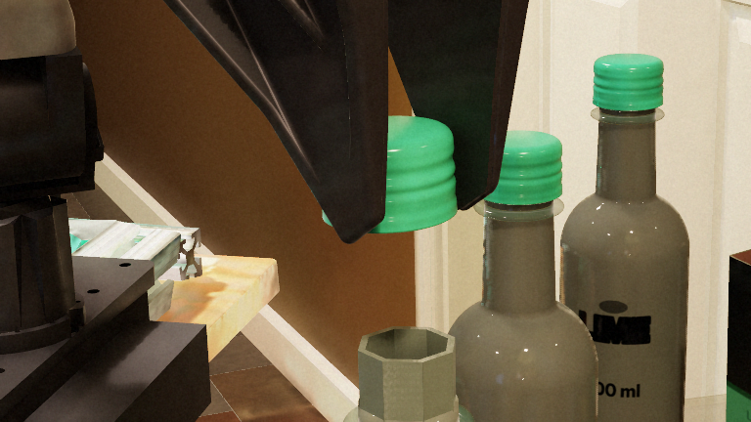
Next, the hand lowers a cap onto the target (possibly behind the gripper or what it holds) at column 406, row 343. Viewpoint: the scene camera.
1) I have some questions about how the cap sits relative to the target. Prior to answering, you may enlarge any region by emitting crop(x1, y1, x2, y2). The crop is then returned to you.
crop(280, 102, 600, 422)
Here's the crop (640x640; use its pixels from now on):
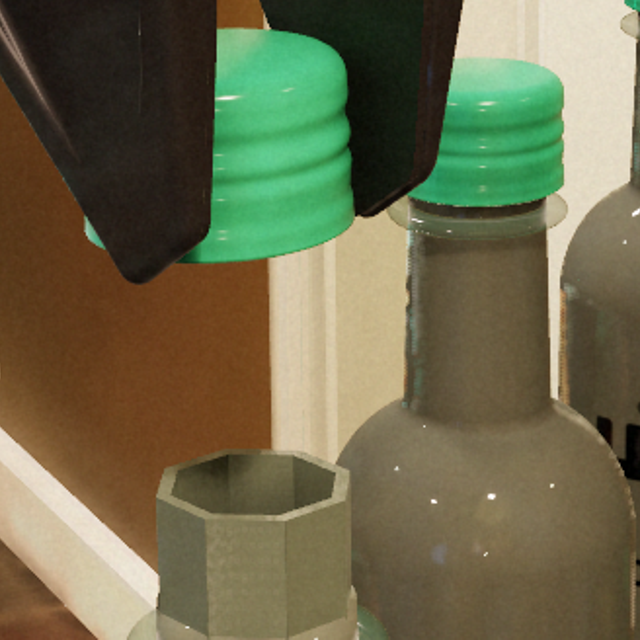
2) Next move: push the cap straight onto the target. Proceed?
Not yet. Move the cap 2.7 mm to the right and 8.1 mm further from the camera. Then push it straight on.
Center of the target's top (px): [253, 483]
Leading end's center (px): [220, 224]
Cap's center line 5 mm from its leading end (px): [217, 174]
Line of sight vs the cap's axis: 73.3 degrees
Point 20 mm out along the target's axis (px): [249, 294]
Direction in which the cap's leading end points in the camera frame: [0.05, 0.96, 0.28]
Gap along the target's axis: 29.8 mm
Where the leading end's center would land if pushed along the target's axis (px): [227, 515]
